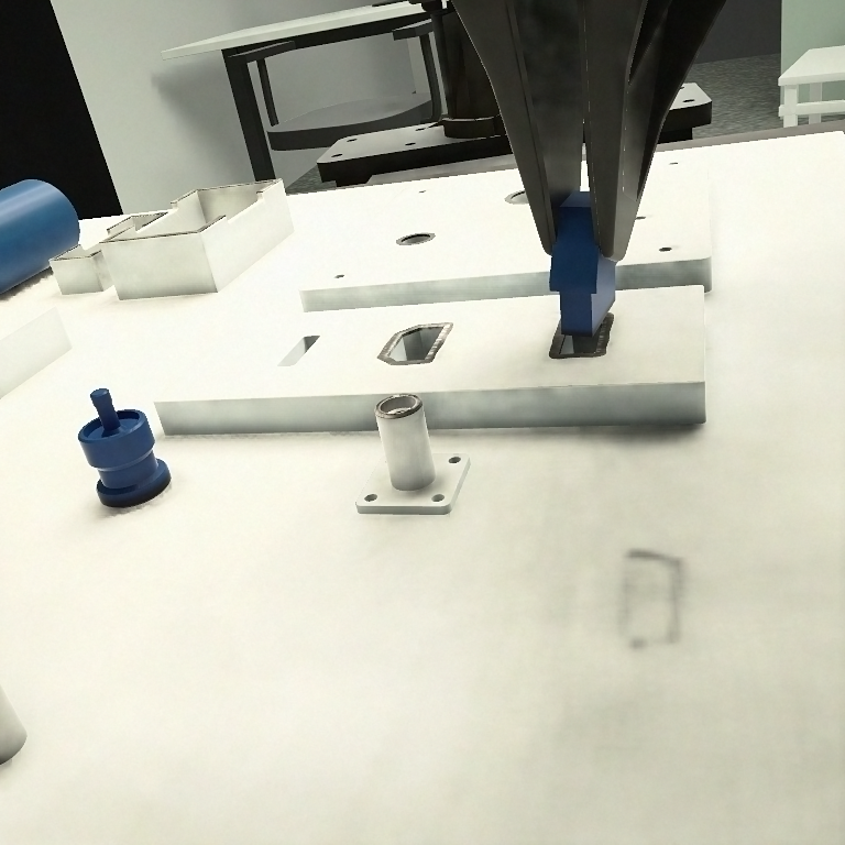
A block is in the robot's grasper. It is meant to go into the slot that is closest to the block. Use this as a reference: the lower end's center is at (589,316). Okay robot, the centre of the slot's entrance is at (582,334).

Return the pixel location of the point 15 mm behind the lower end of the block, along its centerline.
(587,249)
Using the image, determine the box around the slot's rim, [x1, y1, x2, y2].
[558, 315, 604, 354]
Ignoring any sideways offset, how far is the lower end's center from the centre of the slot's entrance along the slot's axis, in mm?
3.0 mm
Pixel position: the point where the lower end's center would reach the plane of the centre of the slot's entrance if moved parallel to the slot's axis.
(590,329)
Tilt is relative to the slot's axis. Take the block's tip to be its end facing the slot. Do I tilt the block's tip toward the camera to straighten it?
Yes.
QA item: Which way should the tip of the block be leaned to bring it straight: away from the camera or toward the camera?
The tip should be leaned 3° toward the camera.
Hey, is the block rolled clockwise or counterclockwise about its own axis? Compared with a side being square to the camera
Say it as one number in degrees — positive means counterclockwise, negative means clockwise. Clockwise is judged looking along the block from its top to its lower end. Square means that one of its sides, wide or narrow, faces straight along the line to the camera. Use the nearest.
-17
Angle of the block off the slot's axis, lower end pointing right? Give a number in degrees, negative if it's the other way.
-3
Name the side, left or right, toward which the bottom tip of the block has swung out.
left
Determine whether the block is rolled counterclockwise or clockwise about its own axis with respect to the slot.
clockwise
